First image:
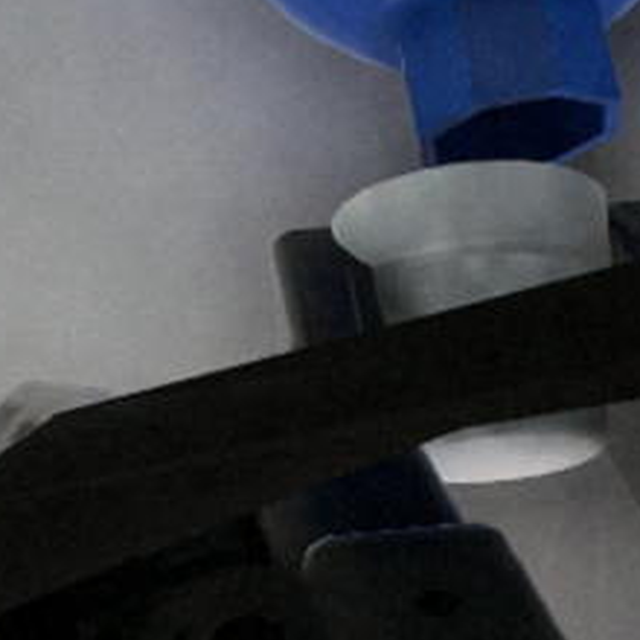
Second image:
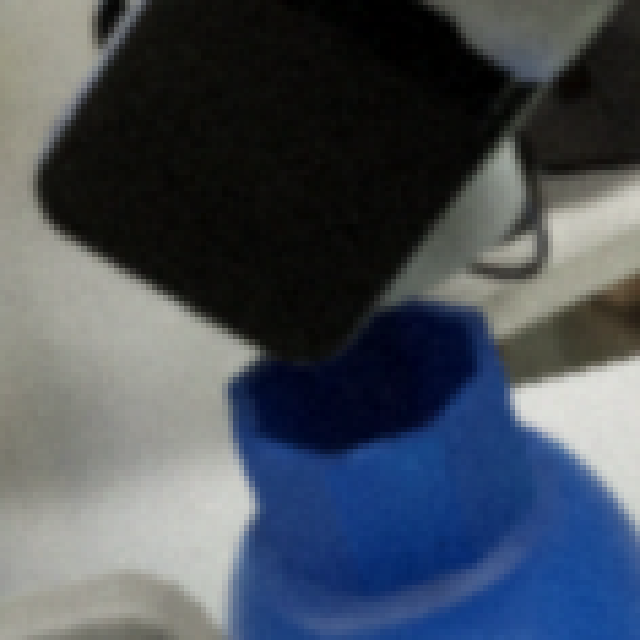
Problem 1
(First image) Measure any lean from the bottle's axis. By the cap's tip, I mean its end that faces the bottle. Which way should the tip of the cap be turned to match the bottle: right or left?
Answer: Left
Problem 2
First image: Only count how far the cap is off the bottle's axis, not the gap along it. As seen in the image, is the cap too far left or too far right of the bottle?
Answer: Too far left
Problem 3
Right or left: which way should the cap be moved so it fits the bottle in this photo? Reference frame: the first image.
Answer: right
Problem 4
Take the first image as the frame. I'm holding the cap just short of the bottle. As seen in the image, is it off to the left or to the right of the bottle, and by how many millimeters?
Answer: To the left, 6 mm
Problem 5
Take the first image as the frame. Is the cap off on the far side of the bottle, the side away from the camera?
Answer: No
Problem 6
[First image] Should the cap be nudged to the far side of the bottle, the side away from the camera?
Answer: Yes
